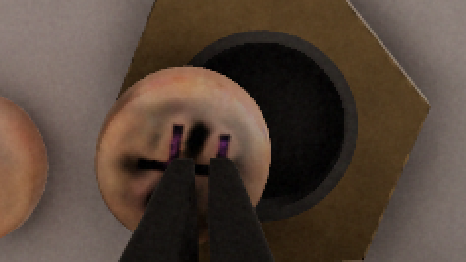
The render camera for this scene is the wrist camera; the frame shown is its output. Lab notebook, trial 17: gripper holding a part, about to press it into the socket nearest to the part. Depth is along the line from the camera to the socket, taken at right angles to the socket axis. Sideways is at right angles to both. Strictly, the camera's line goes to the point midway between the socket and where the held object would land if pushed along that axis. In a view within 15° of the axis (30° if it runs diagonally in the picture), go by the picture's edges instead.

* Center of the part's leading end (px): (183, 144)
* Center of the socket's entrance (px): (258, 126)
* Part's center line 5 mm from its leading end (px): (182, 154)
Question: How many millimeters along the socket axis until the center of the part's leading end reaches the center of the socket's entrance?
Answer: Hard to tell when looking along the axis: roughly 0 to 15 mm. A look from the side would help.
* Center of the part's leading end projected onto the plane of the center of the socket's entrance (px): (190, 134)
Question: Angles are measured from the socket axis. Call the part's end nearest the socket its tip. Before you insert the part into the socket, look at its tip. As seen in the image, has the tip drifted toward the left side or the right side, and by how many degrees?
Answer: The left side, 9 degrees
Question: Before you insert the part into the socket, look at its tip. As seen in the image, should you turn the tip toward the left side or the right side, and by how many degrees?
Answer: The right side, 9 degrees
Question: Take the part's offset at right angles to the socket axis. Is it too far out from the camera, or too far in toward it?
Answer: Too far out from the camera, 7 mm.
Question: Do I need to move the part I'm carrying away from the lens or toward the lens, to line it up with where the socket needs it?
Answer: I need to move it toward the lens.
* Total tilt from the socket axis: 9°
